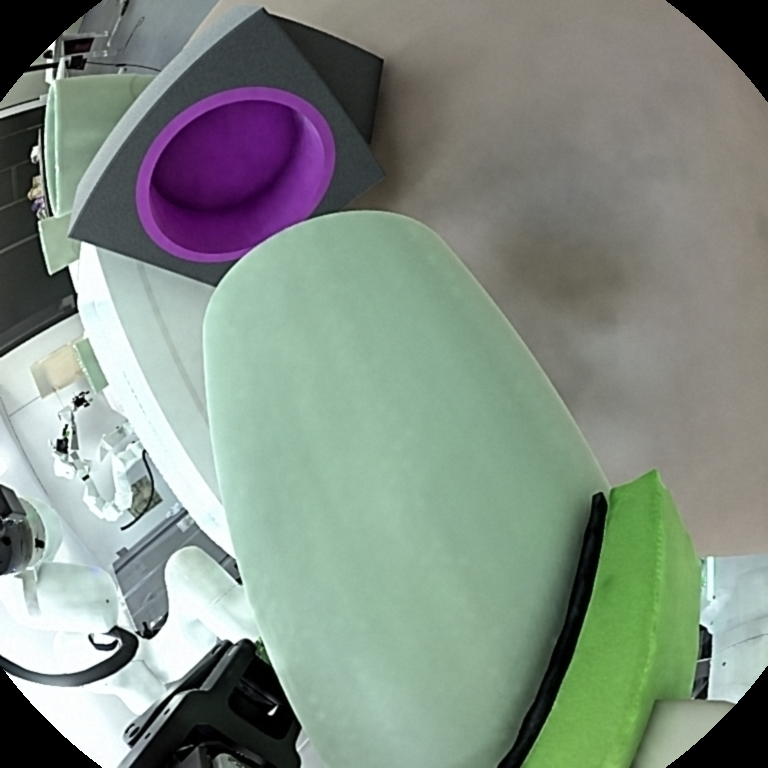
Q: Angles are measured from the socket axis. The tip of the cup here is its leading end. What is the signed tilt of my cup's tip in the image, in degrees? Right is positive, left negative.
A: 7.3°

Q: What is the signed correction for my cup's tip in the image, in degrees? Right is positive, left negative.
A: -7.3°

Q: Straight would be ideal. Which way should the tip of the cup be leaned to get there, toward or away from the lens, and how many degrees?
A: Toward the lens, 6.3°

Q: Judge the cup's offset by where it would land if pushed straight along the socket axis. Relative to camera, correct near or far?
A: Far

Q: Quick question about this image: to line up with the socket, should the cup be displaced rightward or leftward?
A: It should be displaced leftward.

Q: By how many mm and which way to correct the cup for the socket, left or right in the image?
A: 6 mm left
